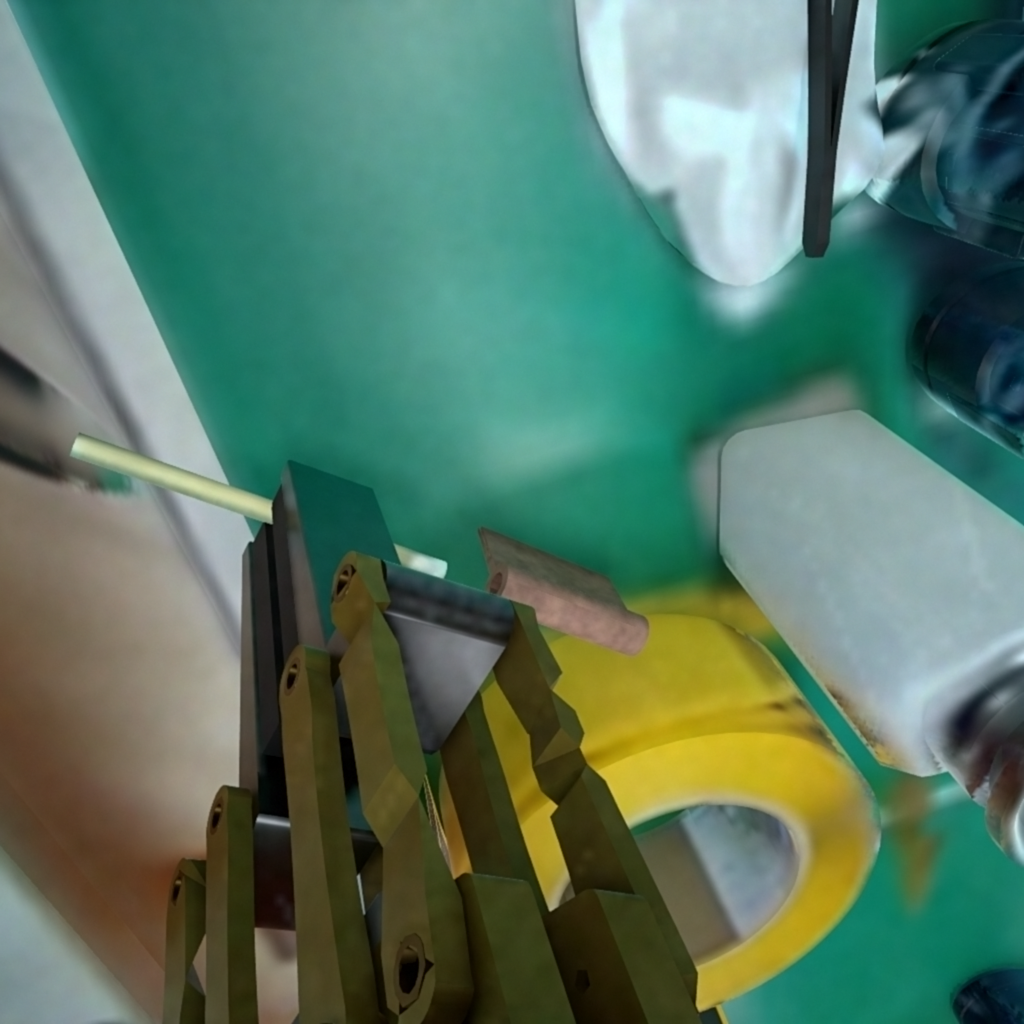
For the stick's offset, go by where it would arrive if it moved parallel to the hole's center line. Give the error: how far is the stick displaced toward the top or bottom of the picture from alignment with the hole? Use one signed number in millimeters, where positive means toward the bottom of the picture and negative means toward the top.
+2 mm
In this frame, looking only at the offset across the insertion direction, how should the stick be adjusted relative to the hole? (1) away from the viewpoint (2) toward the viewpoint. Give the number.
2
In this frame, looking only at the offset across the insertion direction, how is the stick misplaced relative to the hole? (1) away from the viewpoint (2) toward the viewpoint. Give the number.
1
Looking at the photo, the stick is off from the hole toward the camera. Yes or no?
No
